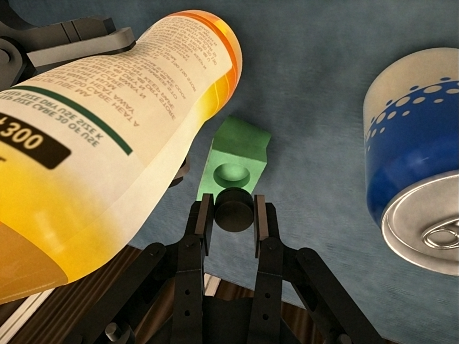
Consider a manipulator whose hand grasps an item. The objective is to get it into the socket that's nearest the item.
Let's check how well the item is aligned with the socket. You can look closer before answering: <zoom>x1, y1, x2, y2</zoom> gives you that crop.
<zoom>170, 130, 270, 230</zoom>
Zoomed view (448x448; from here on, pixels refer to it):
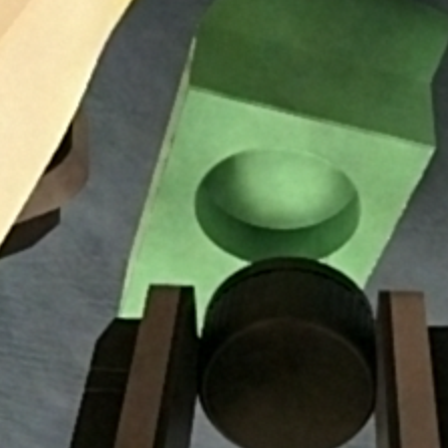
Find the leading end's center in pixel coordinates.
x=289, y=328
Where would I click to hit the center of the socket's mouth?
x=277, y=209
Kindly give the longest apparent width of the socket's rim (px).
167
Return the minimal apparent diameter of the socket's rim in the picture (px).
119
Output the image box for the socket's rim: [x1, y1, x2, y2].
[194, 146, 361, 267]
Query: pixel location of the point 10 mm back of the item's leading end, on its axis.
x=288, y=365
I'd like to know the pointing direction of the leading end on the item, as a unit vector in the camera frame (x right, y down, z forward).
[0.02, -0.47, 0.88]
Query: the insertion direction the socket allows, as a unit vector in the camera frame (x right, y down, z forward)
[0.05, -0.68, 0.73]
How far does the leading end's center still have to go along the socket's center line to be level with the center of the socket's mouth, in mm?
26.9 mm
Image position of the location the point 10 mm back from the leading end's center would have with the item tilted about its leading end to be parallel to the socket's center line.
x=286, y=376
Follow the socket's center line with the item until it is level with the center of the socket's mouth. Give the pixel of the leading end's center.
x=294, y=216
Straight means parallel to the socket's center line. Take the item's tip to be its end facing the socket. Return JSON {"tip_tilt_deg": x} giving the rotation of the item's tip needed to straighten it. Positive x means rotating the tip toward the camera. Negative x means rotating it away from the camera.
{"tip_tilt_deg": 15}
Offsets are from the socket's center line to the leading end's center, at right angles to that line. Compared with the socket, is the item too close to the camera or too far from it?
Too far
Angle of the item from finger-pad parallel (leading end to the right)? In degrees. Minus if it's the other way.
-2
